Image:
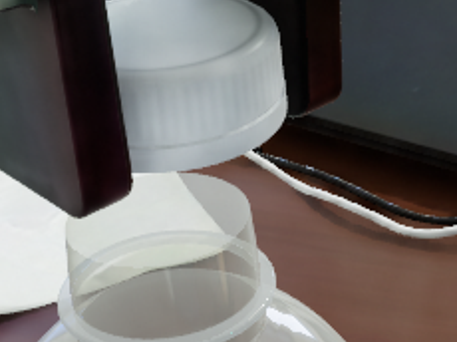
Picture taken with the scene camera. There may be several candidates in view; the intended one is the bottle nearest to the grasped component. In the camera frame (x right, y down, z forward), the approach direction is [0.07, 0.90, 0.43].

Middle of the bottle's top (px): x=157, y=216
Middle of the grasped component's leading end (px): x=170, y=116
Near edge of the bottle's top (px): x=162, y=266
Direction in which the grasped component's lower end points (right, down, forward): [0.05, 0.89, 0.45]
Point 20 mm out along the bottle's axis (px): x=139, y=78
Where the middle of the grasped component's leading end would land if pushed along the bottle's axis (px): x=184, y=232
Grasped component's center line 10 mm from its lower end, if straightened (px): x=161, y=41
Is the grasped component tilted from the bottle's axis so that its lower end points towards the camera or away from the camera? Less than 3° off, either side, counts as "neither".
neither
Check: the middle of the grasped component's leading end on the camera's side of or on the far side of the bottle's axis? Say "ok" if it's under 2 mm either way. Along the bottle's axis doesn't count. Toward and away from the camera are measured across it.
Camera's side
